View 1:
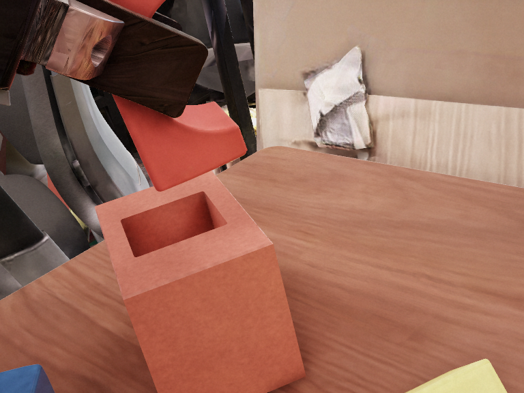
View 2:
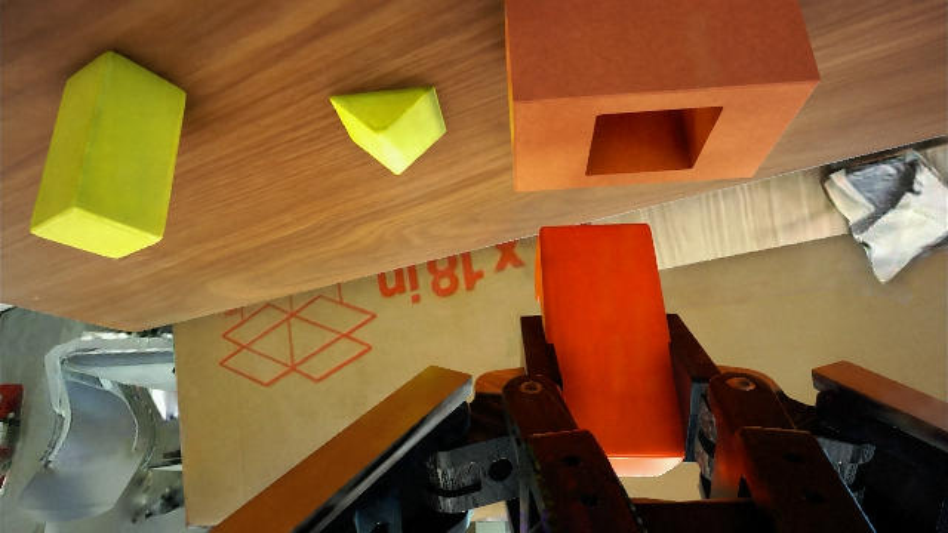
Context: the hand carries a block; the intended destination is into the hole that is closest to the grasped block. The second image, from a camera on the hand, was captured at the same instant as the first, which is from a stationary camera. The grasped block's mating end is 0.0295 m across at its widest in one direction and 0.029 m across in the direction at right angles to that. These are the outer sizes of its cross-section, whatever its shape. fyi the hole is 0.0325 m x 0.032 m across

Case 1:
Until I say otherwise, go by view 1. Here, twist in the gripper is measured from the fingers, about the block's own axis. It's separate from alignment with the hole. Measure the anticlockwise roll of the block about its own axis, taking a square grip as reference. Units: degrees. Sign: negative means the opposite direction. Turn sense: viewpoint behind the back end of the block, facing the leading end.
0
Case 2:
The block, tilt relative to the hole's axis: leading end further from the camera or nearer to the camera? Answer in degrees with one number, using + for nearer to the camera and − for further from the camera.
-1
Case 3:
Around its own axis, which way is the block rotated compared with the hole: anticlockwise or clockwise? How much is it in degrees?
Clockwise, 2°
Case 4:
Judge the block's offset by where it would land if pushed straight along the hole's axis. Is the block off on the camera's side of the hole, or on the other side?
the camera's side
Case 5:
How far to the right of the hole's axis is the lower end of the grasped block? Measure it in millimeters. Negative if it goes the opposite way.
+12.8
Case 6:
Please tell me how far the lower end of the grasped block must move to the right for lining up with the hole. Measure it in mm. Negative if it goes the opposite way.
-12.8
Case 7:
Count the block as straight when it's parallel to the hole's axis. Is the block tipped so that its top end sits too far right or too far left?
left
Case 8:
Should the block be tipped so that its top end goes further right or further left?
right
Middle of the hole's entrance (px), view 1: (171, 221)
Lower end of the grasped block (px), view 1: (193, 158)
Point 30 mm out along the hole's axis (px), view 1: (146, 142)
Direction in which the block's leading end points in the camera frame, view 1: [0.31, 0.84, 0.45]
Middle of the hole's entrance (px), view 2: (648, 144)
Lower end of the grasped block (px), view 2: (587, 248)
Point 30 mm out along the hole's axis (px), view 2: (663, 241)
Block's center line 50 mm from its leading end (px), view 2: (607, 426)
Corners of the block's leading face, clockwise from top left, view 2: (538, 223), (650, 220), (630, 270), (533, 272)
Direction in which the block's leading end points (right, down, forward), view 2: [-0.01, -0.89, 0.46]
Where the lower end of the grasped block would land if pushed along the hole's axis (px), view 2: (578, 167)
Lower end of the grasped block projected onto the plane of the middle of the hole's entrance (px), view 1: (215, 232)
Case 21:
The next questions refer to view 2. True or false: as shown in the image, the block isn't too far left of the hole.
False
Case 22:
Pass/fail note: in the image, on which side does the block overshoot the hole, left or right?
Left
